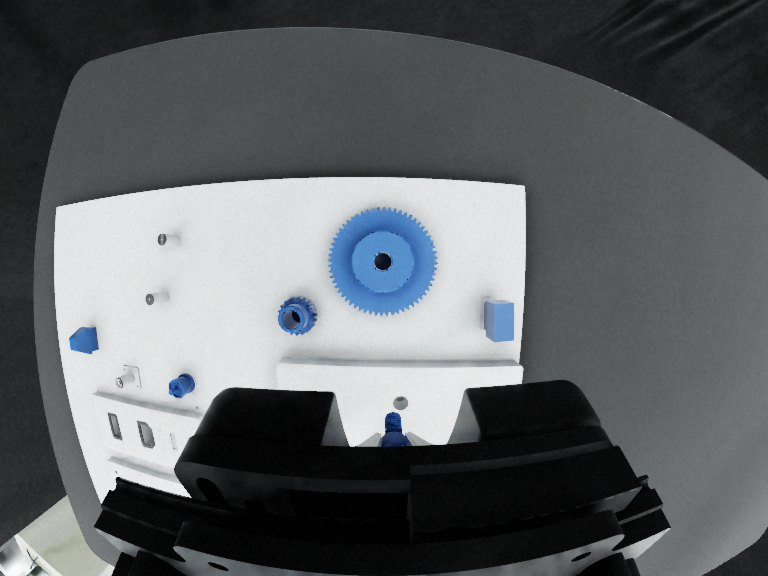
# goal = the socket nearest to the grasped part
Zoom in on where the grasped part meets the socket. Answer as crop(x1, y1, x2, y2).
crop(350, 360, 450, 460)
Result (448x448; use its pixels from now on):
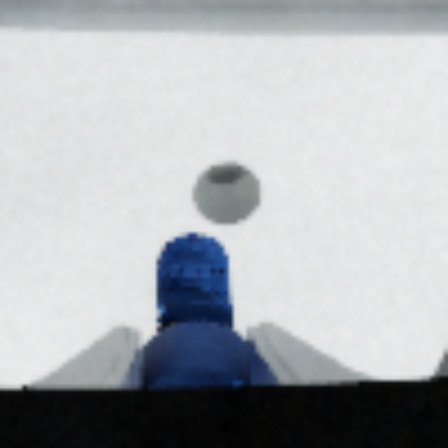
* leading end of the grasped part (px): [192, 259]
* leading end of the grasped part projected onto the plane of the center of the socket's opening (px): [188, 173]
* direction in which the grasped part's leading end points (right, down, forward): [0.00, -0.23, 0.97]
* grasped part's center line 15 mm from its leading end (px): [195, 336]
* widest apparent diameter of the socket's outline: 68 px
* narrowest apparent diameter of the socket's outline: 61 px
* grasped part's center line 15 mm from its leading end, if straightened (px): [194, 317]

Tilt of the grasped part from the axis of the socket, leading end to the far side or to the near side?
near side

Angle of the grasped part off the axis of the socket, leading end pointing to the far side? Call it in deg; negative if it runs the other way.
-9
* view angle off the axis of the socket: 23°
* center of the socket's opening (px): [227, 194]

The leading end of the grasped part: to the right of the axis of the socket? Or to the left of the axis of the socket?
left

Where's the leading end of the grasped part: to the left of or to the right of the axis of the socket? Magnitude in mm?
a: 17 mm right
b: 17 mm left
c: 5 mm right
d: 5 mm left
d

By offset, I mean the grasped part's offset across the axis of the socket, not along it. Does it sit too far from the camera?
No.
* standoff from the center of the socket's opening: 27 mm
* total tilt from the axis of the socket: 9°
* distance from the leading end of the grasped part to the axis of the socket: 6 mm
